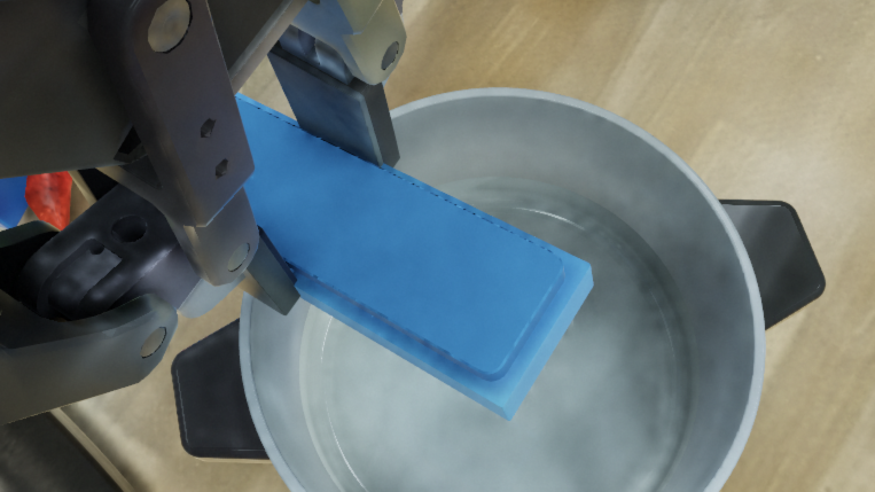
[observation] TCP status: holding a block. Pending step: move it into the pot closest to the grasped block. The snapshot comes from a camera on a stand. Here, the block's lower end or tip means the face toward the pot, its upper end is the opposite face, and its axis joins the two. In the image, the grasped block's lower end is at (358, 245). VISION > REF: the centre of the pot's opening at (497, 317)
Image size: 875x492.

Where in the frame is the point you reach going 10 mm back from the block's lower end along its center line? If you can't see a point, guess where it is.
(344, 224)
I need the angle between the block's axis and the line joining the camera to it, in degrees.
31°
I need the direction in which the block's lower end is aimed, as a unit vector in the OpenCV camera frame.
[0.21, 0.43, 0.88]
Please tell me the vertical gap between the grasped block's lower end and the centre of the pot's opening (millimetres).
28.7 mm
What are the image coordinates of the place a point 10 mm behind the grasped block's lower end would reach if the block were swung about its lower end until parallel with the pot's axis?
(351, 228)
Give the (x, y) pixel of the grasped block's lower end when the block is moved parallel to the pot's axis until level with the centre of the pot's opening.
(375, 286)
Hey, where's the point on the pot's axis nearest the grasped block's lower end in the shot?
(497, 279)
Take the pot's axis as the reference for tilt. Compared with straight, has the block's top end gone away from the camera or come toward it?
Away
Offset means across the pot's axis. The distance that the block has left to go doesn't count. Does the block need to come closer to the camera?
Yes.
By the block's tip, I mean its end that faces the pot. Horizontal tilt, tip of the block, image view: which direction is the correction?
Left
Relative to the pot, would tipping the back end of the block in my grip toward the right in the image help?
Yes
